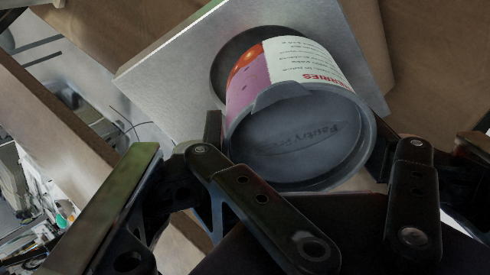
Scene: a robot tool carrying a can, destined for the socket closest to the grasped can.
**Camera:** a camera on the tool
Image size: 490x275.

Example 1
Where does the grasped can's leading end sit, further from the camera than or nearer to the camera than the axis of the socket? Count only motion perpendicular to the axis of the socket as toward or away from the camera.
Further
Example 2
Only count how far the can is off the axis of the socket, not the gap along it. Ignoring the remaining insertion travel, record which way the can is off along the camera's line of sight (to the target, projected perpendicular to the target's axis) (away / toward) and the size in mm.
Away, 3 mm
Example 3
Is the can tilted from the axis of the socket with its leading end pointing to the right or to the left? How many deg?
0.8° left
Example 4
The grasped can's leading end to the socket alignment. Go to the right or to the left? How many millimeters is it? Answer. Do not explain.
7 mm left
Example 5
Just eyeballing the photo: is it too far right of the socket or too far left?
It's too far right.
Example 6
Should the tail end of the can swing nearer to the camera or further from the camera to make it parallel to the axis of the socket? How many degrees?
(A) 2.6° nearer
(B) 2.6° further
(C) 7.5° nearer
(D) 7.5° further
A
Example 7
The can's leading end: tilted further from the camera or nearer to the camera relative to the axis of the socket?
Nearer
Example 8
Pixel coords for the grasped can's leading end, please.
x=281, y=87
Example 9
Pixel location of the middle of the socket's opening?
x=266, y=82
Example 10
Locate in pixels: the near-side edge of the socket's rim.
x=253, y=26
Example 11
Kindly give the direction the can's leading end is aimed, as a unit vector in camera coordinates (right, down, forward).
[-0.06, -0.65, 0.76]
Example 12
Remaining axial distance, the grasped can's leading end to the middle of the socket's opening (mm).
5 mm
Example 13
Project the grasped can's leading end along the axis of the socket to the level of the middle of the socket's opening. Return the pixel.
x=280, y=83
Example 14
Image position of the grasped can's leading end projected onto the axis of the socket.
x=267, y=87
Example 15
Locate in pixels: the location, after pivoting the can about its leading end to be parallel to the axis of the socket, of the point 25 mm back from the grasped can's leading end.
x=288, y=112
